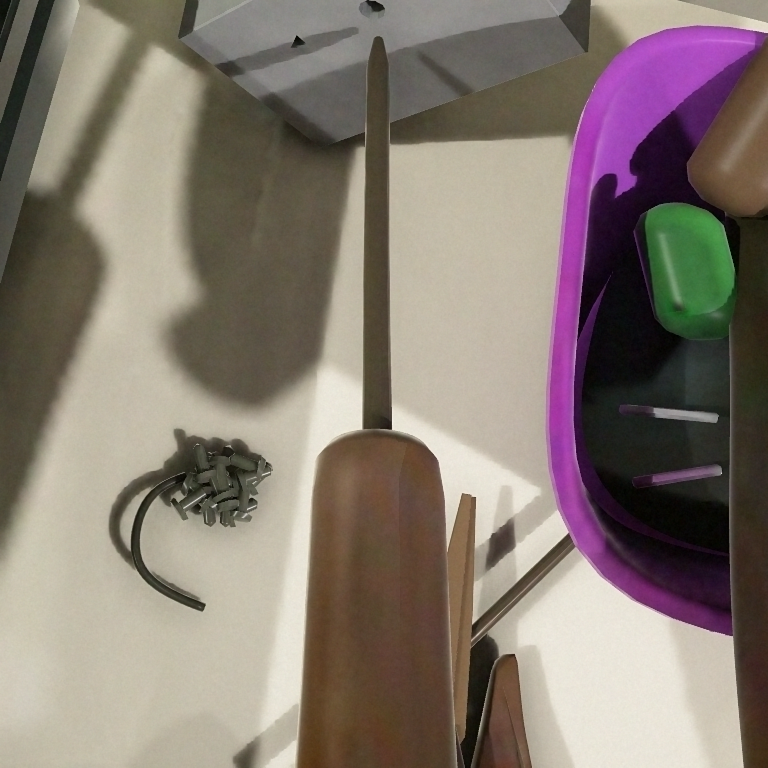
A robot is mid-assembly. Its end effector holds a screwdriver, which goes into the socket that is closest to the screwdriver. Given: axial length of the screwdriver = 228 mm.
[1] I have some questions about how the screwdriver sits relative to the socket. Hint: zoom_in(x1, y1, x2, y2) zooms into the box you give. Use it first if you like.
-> zoom_in(310, 0, 460, 150)
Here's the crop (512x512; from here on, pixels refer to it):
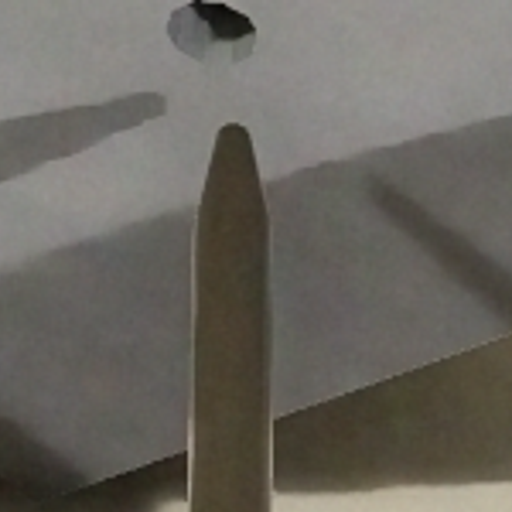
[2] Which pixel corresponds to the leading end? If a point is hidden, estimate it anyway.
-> (233, 137)
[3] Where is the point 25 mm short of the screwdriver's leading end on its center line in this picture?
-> (232, 398)
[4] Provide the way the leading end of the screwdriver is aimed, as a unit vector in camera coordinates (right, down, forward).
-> [0.00, -0.88, 0.48]
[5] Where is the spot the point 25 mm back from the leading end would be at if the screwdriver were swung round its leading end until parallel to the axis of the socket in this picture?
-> (190, 443)
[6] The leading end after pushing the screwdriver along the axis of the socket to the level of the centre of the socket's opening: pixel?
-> (243, 66)
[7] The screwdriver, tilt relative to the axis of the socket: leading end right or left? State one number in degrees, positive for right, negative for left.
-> -5
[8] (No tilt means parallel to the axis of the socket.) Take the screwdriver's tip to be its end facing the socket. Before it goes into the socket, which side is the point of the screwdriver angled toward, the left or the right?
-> It's angled toward the left.
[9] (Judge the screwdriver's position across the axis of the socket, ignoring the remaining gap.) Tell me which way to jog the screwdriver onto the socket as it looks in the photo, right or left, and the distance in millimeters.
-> Left, 2.5 millimeters
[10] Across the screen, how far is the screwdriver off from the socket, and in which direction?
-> 2.5 mm to the right
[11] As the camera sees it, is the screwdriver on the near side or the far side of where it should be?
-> the far side
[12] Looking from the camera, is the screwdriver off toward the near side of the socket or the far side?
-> Far side
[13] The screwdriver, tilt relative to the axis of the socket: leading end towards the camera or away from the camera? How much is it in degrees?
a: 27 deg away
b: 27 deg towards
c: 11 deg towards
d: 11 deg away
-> d
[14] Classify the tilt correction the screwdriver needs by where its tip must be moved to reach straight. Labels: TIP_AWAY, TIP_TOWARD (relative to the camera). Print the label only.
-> TIP_TOWARD
